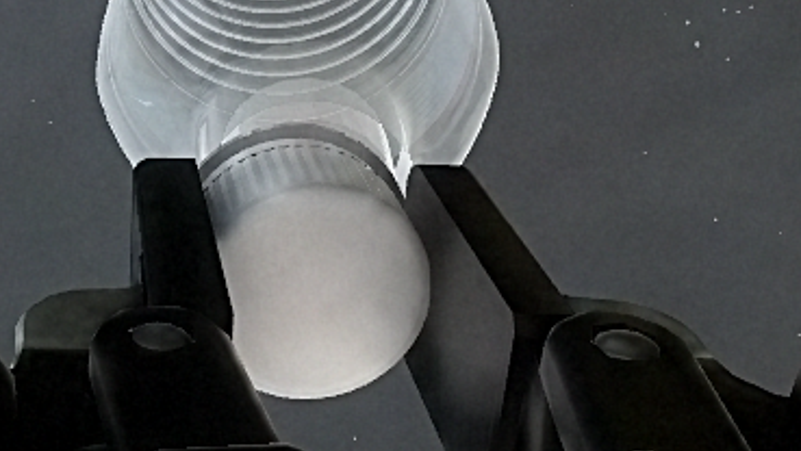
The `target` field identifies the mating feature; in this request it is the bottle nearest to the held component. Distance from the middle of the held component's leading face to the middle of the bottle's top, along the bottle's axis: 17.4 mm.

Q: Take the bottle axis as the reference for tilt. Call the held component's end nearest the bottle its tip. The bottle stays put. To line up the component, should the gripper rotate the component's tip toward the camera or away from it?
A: Rotate the tip 2° toward the camera.
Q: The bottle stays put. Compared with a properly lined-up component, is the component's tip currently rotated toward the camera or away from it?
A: The tip is rotated 2° away from the camera.
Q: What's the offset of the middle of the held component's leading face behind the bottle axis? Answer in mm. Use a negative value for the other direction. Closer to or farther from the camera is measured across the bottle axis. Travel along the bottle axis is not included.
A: -4.6
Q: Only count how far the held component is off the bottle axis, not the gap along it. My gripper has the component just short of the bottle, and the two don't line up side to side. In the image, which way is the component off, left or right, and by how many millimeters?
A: Left, 2.9 mm
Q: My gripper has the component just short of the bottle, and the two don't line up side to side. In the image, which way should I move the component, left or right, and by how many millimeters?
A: Right, 2.9 mm
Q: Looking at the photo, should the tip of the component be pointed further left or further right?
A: It should be pointed further right.
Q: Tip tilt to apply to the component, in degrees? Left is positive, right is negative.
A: -8°
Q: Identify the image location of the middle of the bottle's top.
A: [308, 198]
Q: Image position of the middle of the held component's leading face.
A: [287, 232]
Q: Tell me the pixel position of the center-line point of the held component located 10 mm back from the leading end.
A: [302, 270]
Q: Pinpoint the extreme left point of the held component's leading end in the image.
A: [169, 248]
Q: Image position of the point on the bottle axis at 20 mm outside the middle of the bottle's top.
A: [317, 276]
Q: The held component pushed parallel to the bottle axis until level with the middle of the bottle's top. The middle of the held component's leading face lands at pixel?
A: [281, 168]
